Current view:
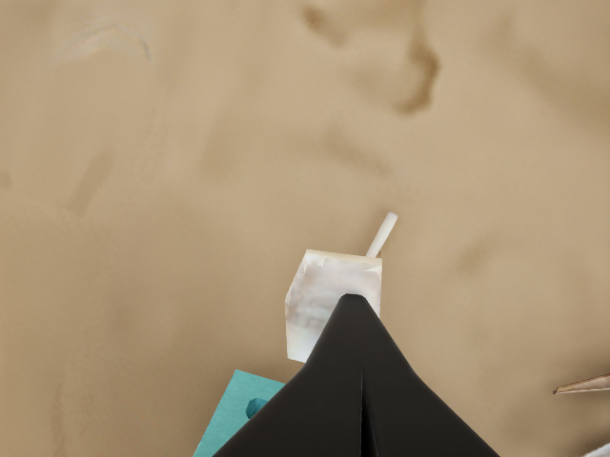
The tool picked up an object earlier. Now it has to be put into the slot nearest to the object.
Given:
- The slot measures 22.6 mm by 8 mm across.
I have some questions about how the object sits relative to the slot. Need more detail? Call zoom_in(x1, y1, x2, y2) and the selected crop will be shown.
zoom_in(100, 137, 420, 457)
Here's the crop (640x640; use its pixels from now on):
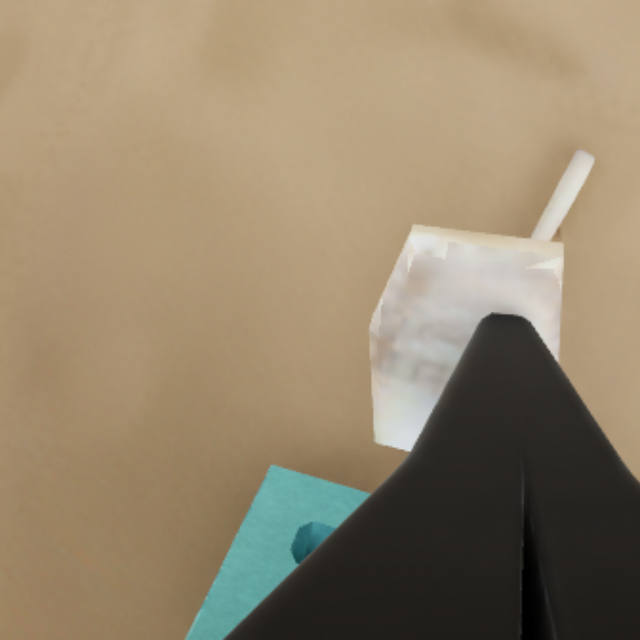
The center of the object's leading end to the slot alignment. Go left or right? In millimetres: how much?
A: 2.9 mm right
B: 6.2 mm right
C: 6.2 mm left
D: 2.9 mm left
D
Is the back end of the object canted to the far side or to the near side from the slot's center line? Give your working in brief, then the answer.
If it were straight, the object would be seen about 53° from end-on
It's seen about 51° from end-on
Its back end leans 53 - 51 = 2° to the near side, so its leading end points to the far side
=> near side
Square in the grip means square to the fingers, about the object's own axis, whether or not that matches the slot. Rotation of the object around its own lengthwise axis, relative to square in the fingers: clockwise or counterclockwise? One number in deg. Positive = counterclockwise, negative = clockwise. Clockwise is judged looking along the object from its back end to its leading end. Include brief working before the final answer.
Across its leading end, its midline runs from [373, 434] to [497, 465]
Square in the fingers, that would run from [373, 436] to [497, 463]
So it's rolled about 3° clockwise
=> -3
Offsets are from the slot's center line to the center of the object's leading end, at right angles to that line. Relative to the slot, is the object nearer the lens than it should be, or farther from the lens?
Nearer
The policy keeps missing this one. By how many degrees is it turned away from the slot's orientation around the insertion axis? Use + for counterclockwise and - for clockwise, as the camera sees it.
4°
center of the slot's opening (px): [380, 564]
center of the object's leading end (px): [435, 450]
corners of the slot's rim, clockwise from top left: [302, 517], [470, 567], [462, 613], [285, 559]
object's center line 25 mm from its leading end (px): [490, 250]
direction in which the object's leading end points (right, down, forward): [-0.20, 0.88, 0.44]
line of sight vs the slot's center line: 47°
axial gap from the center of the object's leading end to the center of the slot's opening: 26.8 mm
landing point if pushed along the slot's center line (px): [386, 633]
